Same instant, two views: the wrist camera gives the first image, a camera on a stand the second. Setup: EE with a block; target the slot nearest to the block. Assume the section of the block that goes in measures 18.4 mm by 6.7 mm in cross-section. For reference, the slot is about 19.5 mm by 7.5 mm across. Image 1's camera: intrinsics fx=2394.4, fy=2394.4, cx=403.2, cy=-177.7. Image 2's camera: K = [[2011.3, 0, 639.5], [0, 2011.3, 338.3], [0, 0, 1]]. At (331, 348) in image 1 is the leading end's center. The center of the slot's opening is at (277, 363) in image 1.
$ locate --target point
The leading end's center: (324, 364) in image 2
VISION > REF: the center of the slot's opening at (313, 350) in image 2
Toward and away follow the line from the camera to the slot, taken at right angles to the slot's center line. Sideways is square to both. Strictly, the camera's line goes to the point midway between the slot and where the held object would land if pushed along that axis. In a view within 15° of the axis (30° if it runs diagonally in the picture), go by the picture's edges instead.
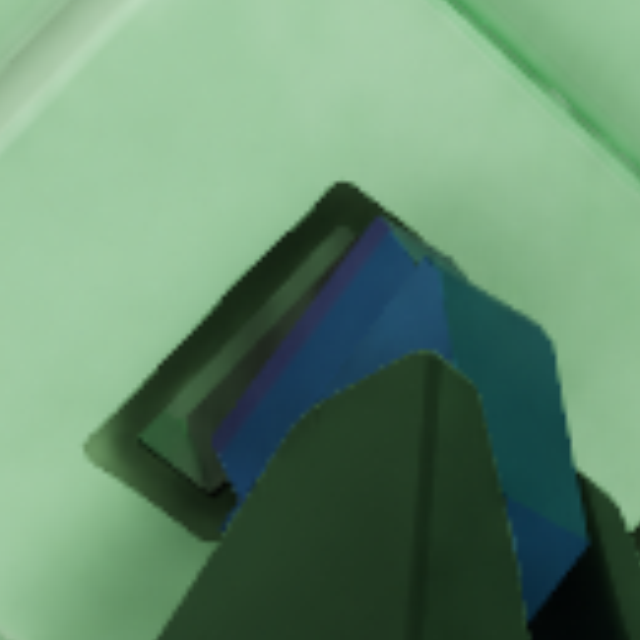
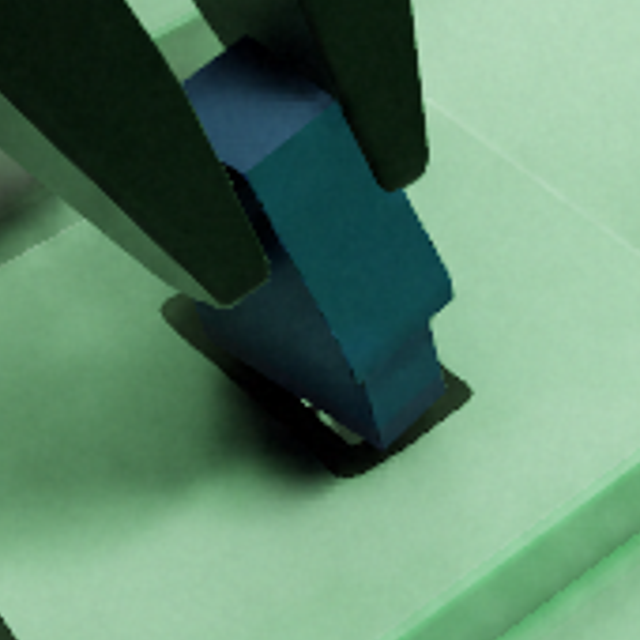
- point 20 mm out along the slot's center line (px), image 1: (359, 525)
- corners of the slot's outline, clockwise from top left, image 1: (341, 221), (418, 286), (214, 502), (133, 440)
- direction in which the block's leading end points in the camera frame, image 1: [-0.33, -0.30, 0.90]
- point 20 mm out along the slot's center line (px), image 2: (268, 146)
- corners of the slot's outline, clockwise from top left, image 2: (198, 309), (278, 260), (434, 393), (352, 448)
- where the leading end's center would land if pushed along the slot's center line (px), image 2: (328, 381)
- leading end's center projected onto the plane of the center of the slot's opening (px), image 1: (324, 335)

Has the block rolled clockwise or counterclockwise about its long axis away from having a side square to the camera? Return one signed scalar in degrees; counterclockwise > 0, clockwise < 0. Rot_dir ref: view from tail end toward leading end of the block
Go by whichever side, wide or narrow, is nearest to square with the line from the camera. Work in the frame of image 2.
31.9

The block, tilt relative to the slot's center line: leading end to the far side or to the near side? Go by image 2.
far side

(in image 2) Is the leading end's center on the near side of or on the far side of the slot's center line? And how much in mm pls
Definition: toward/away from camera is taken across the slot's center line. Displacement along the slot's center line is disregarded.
3.5 mm to the near side

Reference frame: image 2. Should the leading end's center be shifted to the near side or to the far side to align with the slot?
far side

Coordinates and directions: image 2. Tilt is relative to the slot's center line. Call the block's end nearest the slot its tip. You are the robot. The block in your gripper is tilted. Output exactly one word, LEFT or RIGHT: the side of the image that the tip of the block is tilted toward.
RIGHT

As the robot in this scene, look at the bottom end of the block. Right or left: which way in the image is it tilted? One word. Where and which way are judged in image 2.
right

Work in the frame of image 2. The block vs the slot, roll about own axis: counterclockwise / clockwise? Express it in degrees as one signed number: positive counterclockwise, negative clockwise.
8.0

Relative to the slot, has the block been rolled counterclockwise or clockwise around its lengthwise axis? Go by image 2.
counterclockwise
